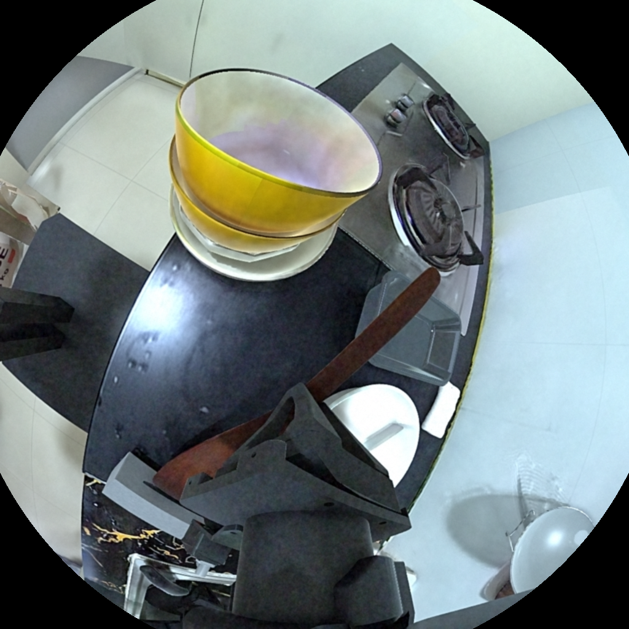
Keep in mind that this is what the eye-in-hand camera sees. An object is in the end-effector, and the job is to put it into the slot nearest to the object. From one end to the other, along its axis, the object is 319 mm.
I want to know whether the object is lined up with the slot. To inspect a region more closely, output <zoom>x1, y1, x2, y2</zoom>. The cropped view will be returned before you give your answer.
<zoom>80, 270, 410, 600</zoom>
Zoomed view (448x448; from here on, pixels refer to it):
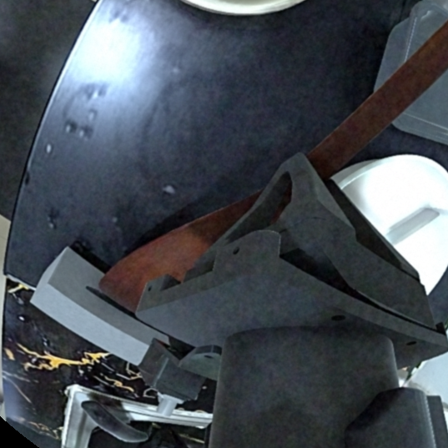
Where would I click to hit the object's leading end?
[133, 312]
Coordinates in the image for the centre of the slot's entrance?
[129, 311]
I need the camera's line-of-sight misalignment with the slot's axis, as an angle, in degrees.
38
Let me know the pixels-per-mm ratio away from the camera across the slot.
0.9
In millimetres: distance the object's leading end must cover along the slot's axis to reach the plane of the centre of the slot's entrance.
8.6 mm
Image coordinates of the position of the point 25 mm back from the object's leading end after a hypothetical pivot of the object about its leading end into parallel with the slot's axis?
[150, 301]
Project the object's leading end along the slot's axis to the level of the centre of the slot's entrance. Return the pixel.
[128, 315]
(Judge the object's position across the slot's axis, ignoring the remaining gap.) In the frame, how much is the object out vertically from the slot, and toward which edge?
2.5 mm, toward the bottom edge
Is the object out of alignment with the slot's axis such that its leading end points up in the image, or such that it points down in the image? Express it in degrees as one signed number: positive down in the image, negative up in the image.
1
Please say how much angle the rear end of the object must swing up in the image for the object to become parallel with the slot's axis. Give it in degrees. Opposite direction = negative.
-1
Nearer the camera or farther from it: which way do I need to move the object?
Farther from it.
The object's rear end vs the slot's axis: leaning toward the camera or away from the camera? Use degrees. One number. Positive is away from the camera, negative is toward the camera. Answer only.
0
